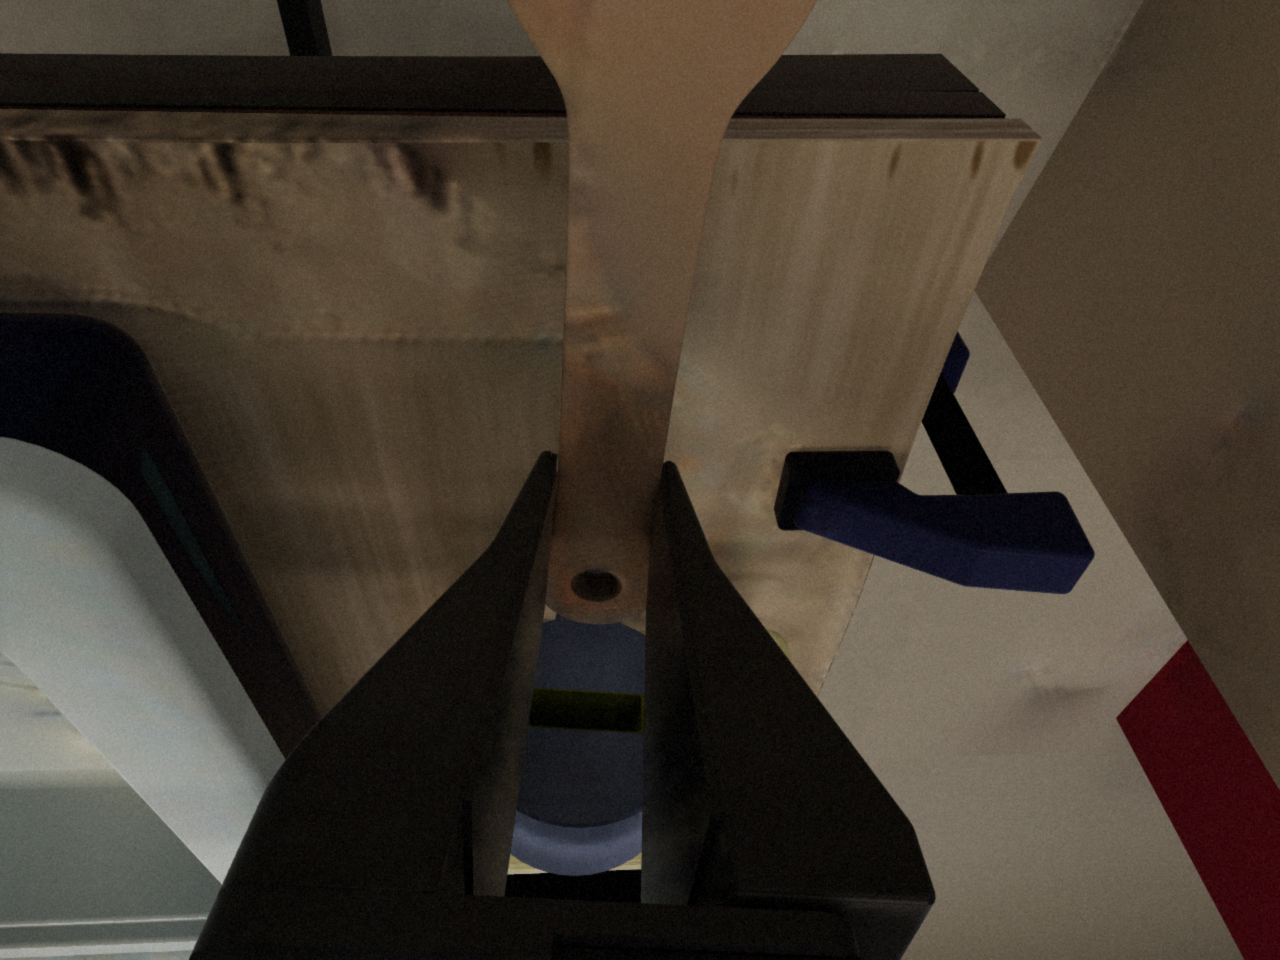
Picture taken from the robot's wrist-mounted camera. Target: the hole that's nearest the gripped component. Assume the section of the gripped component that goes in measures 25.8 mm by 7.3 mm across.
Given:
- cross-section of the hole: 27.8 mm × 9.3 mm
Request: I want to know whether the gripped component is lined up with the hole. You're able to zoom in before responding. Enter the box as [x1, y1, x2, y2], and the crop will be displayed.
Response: [350, 290, 920, 860]
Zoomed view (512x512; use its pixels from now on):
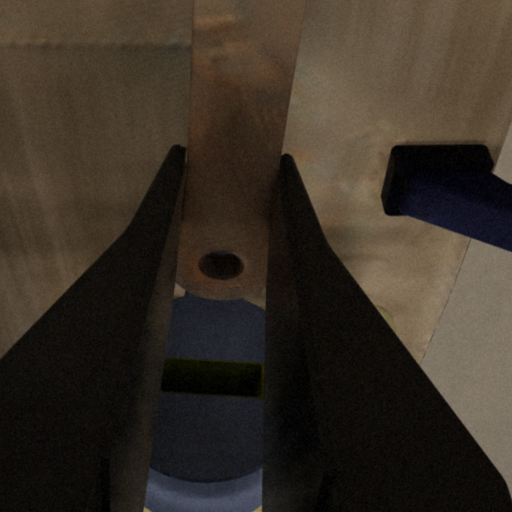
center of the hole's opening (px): [208, 377]
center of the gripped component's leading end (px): [218, 288]
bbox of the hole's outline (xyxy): [152, 358, 261, 396]
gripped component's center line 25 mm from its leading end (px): [226, 217]
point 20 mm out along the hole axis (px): [211, 335]

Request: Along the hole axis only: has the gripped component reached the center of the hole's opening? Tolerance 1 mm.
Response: no
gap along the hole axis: 30 mm
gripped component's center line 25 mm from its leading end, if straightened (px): [224, 218]
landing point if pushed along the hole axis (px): [212, 356]

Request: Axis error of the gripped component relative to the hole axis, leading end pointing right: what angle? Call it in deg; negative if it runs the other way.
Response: -1

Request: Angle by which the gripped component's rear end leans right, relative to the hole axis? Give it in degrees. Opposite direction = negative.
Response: 1

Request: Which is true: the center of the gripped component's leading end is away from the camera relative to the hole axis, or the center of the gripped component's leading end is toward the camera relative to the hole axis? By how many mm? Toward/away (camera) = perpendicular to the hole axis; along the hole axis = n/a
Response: 6 mm away

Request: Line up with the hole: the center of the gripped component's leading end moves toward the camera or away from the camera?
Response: toward

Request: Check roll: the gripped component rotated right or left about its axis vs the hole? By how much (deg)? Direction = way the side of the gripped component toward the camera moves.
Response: 0°

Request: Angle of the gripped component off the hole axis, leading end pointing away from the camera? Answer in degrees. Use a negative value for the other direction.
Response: -1
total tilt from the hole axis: 1°
